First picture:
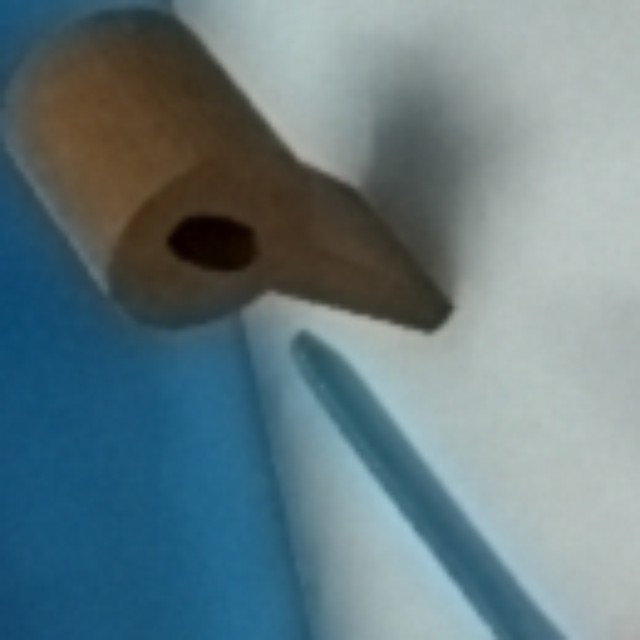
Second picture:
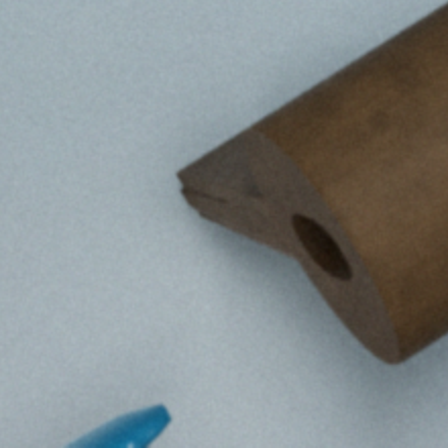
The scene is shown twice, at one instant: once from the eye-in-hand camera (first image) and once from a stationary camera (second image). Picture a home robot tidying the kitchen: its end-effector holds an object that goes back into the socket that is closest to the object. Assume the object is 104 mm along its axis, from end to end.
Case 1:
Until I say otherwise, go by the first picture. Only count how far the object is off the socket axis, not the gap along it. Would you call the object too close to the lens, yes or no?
Yes
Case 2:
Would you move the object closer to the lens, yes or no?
No
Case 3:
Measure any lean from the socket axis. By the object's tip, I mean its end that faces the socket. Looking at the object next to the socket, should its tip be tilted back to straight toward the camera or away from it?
Its tip should be tilted back away from the camera.
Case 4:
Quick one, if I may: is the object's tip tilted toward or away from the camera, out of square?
Toward
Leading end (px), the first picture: [302, 335]
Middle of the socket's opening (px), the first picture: [217, 243]
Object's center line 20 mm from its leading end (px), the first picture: [388, 450]
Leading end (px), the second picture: [166, 412]
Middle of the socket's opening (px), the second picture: [321, 247]
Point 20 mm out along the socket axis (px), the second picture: [176, 339]
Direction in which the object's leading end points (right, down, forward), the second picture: [0.86, -0.48, 0.16]
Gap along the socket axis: 2.64 cm
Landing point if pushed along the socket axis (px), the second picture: [359, 289]
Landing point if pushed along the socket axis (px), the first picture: [203, 205]
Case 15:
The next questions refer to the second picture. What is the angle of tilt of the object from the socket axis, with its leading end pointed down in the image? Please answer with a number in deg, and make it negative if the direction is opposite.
3.0
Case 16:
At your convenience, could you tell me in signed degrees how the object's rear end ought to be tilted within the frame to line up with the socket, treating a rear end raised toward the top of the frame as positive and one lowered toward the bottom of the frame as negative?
-3.0°
